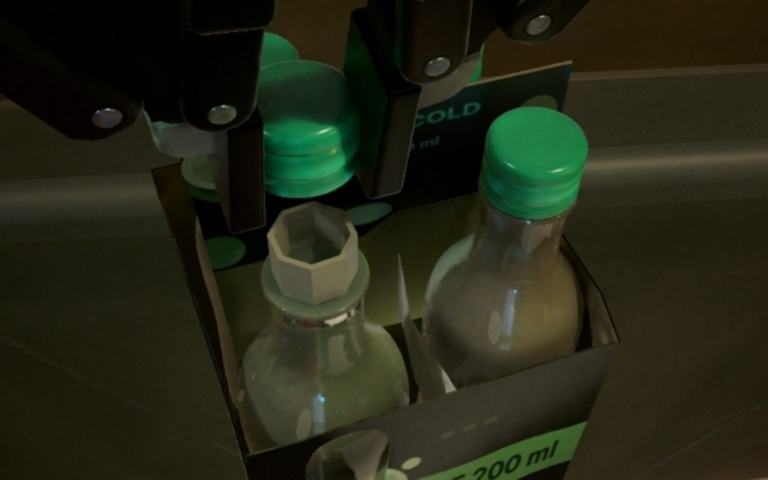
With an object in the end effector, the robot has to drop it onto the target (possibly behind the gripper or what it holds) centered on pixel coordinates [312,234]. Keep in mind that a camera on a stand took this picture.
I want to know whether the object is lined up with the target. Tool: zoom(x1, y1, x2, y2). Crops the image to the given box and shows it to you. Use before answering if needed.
zoom(190, 0, 500, 310)
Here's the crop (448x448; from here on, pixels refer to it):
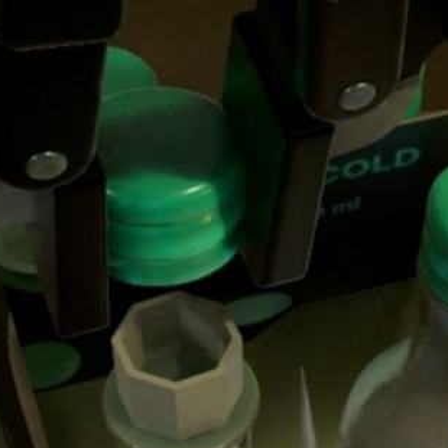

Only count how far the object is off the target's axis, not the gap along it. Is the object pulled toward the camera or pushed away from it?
pushed

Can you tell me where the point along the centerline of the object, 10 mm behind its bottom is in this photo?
(156, 174)

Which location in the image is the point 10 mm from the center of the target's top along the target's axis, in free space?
(174, 295)

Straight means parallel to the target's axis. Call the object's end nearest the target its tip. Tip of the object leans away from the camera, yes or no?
No

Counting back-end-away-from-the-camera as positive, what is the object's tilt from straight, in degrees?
1.8 degrees

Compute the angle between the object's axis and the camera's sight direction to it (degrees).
47.2

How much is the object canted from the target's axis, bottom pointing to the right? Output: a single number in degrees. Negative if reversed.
0.5

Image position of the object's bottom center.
(160, 226)

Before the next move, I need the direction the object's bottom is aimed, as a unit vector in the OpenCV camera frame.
[-0.01, 0.67, 0.75]

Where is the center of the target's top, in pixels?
(176, 338)

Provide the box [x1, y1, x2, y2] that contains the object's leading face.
[73, 169, 247, 288]

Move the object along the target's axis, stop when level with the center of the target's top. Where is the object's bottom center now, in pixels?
(166, 319)

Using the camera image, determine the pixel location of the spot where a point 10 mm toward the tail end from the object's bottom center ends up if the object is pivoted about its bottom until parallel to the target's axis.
(157, 175)
